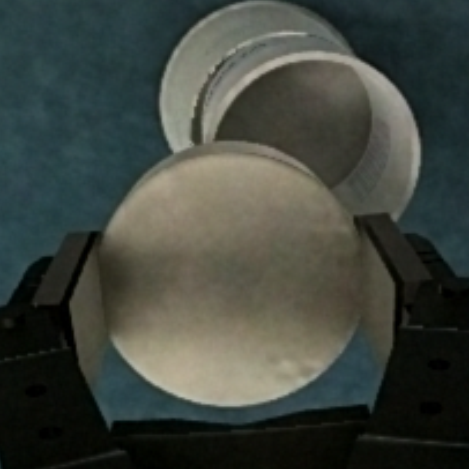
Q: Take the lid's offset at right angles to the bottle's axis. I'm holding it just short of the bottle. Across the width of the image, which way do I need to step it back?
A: To the right.

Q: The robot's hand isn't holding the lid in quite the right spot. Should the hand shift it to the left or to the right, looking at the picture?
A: It should shift it to the right.

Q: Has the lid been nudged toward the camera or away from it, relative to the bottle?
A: Away from it

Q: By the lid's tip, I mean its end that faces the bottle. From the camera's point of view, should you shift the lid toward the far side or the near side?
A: The near side

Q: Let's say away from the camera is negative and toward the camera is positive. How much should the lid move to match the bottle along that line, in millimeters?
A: +15 mm

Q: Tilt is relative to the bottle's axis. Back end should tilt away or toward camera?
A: away
